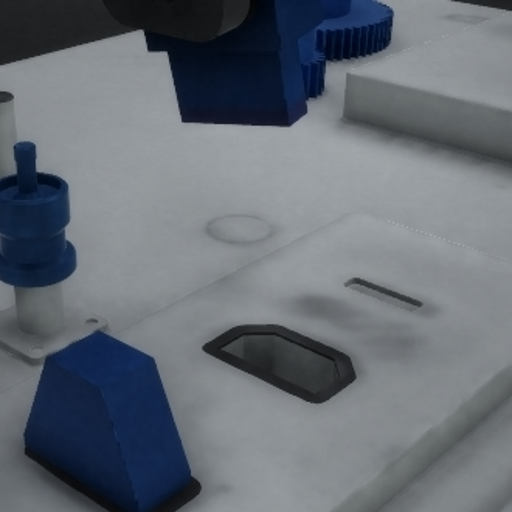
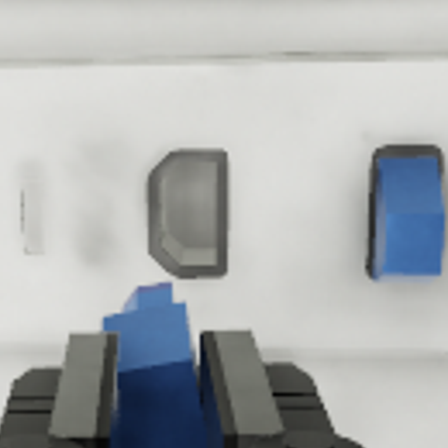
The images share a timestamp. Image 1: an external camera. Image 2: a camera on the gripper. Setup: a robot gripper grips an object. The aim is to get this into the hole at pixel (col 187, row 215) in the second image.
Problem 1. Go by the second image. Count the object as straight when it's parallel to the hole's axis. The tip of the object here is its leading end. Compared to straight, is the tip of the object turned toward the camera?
Yes
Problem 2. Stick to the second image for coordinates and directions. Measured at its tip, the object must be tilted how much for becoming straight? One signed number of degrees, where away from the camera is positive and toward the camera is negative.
+6°
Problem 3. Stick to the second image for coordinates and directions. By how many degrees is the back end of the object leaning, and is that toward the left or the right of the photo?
10°, toward the right.
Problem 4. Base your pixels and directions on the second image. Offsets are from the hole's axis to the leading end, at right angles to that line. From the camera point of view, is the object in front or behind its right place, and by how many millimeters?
Behind, 10.6 mm
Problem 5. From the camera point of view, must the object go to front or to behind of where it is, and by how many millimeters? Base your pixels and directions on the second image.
To front, 10.6 mm
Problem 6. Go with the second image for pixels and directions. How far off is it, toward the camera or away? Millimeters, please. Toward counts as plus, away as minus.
-10.6 mm
